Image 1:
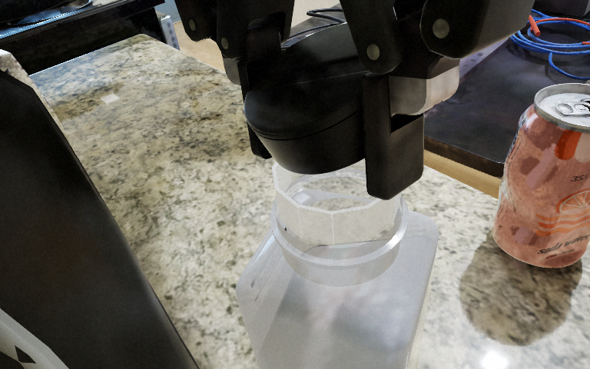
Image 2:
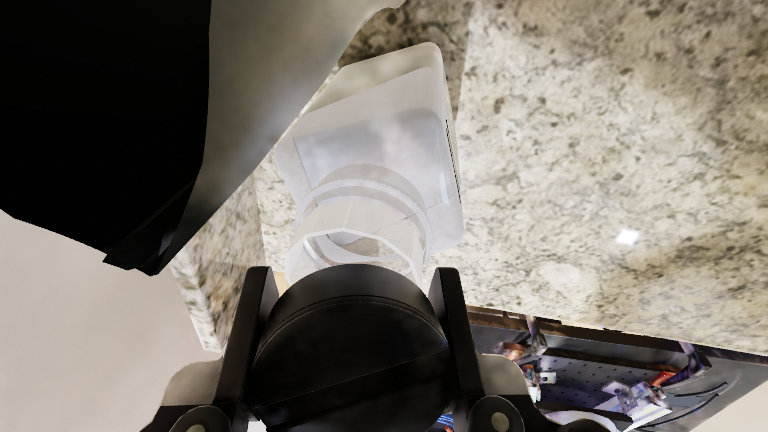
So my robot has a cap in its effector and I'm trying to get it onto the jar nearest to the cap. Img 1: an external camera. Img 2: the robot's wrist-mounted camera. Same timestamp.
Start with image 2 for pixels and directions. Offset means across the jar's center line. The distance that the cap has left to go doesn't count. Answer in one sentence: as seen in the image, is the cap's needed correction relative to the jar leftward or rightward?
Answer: Its needed correction is leftward.
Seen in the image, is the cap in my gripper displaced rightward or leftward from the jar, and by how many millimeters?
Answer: Rightward, 5 mm
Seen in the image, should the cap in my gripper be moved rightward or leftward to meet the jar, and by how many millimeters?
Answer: Leftward, 5 mm
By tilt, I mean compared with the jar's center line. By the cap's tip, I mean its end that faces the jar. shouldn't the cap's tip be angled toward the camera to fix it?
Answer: yes
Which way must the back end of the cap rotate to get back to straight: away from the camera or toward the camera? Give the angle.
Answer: Away from the camera, 20°
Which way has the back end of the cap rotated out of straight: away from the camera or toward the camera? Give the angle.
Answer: Toward the camera, 20°
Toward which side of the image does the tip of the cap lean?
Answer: Left
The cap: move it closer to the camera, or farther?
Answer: Closer
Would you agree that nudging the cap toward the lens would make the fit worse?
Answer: No
